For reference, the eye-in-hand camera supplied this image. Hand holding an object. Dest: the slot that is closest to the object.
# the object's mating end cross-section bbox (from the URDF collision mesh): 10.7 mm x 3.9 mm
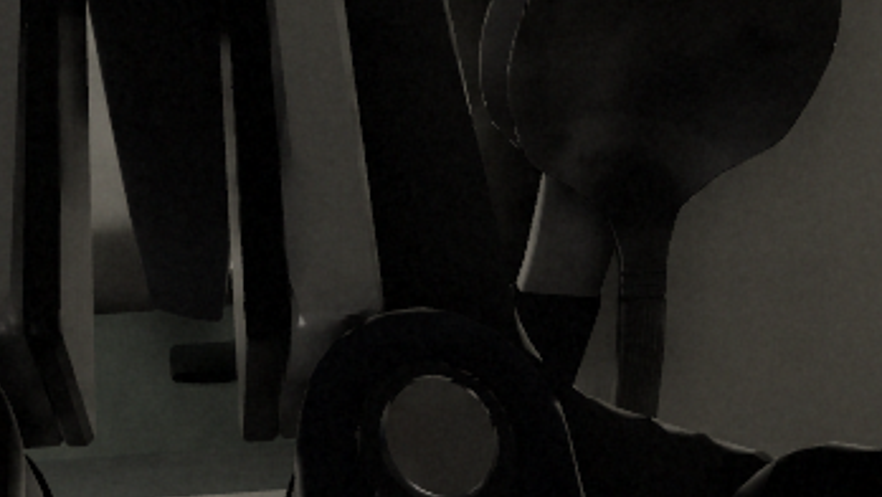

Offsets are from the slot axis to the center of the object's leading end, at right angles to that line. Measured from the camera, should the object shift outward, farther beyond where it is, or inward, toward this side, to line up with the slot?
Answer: Inward
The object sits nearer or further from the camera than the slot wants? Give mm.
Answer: Further, 6.9 mm.
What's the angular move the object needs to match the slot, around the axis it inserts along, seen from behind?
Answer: 16 degrees counterclockwise
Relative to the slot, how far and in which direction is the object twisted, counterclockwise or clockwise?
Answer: It's twisted 16° clockwise.
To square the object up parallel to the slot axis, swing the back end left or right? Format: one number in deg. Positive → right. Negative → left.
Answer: 0
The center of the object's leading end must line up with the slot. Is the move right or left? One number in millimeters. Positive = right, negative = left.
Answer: 3.2
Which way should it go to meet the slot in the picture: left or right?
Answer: Right
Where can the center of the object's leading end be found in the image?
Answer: (188, 307)
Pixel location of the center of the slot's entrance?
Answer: (215, 362)
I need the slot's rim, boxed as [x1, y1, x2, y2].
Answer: [168, 339, 261, 383]
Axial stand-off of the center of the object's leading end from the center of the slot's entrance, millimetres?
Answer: 0.9 mm
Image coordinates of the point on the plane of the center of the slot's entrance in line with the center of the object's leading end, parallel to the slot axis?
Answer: (188, 309)
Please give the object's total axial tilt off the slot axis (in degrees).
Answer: 0
